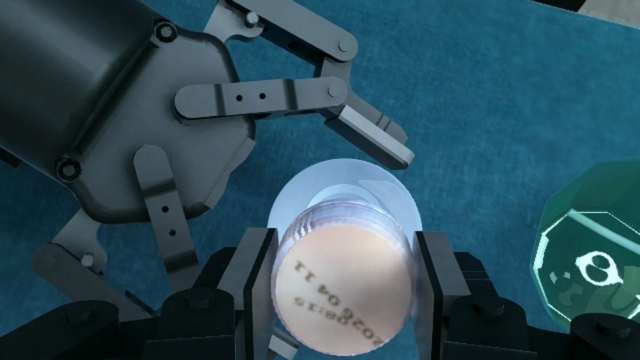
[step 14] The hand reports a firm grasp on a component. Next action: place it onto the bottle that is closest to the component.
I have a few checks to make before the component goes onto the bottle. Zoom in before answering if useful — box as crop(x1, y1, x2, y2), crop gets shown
crop(200, 50, 510, 360)
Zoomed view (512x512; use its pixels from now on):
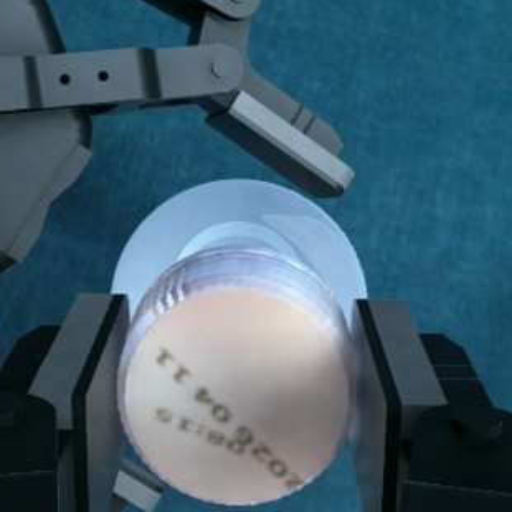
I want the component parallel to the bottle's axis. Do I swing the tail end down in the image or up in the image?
up
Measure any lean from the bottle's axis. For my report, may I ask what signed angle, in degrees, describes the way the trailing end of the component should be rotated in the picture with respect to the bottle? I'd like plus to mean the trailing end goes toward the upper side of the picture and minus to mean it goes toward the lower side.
+22°
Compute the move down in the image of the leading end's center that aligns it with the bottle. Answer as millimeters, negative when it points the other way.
-15.8
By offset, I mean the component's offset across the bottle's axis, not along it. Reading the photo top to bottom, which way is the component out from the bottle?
Toward the bottom
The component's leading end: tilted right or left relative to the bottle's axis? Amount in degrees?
right, 1°
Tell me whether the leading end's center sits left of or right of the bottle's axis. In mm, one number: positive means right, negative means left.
-0.5
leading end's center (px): (238, 354)
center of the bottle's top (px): (238, 286)
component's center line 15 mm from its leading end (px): (237, 387)
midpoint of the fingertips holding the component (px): (238, 377)
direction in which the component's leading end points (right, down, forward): [0.05, -0.16, 0.99]
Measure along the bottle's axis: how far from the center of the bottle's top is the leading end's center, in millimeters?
Can't tell exactly when looking along the axis: roughly 35 to 55 mm. A side view would settle it.
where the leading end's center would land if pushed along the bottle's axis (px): (236, 372)
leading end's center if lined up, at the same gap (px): (241, 248)
